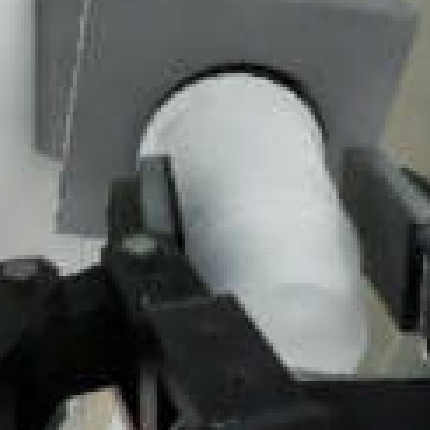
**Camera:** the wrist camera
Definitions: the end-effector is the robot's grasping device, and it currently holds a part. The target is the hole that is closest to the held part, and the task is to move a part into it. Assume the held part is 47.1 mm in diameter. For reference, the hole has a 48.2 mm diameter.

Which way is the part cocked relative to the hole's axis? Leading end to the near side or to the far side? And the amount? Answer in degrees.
far side, 3.6°
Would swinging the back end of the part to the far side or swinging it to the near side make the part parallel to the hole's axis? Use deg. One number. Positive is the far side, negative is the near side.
+3.6
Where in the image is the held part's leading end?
(230, 158)
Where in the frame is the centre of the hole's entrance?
(235, 147)
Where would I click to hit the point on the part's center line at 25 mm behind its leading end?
(247, 210)
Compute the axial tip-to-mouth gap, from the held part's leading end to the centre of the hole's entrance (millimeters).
2.6 mm
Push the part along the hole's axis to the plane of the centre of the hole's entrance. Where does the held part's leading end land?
(228, 153)
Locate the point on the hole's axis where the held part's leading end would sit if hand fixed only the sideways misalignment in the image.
(236, 152)
